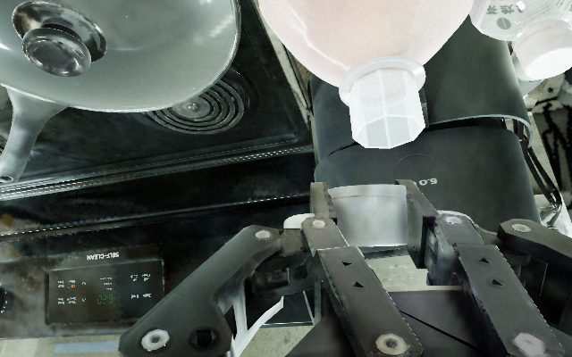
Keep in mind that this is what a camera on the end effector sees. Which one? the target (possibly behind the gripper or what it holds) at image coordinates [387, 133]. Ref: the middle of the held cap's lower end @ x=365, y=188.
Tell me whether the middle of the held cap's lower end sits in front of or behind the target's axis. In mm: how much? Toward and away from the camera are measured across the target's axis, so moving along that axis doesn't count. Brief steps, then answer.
Leading end at x=365, y=188, target at x=387, y=133
Gap along the axis ≈ 14.1 mm
Pushed straight on, it lands at x=361, y=158
Its miss has a component of 20.5 px away from the viewer
Scale that way ≈ 1.15 px/mm
Offset = 20.5 / 1.15 = 17.8 mm
Answer: behind, 17.8 mm
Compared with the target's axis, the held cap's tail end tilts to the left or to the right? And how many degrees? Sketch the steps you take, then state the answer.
Leading end at x=365, y=188
20 mm back along its center line: x=368, y=237
If it were straight, that would be at x=371, y=235
The difference has a component of 3.4 px to the left
At about 2.56 px/mm, that's 3.4 / 2.56 = 1.3 mm
Its tail end leans asin(1.3 / 20) = 4° that way, so its leading end points to the right
Answer: left, 4°
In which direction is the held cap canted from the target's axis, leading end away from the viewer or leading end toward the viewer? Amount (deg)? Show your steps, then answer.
If it were straight, the held cap would be seen about 68° from end-on
It's seen about 83° from end-on
Its tail end leans 83 - 68 = 15° away from the viewer, so its leading end points toward the viewer
Answer: toward, 15°
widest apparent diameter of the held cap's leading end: 79 px
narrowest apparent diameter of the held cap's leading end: 10 px
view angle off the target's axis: 61°
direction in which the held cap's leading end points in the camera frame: [-0.03, -0.99, 0.16]
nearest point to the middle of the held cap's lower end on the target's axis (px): x=393, y=166
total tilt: 15°
